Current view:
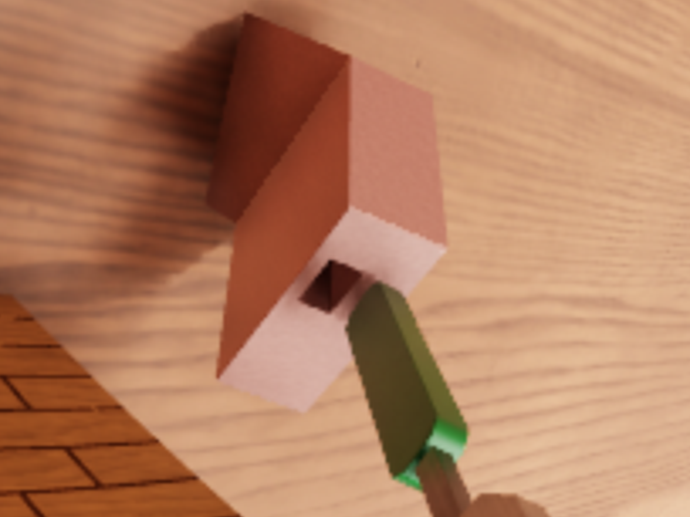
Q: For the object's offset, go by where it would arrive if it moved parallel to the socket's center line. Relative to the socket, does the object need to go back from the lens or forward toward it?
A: Forward toward the lens, 3.0 mm.

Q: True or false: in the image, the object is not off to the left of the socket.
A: True

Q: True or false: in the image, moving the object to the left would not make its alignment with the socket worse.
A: True

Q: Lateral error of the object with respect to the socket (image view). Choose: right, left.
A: Right

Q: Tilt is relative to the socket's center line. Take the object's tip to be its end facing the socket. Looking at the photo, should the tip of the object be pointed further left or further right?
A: It should be pointed further right.

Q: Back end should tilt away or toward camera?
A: away

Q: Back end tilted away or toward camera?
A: toward
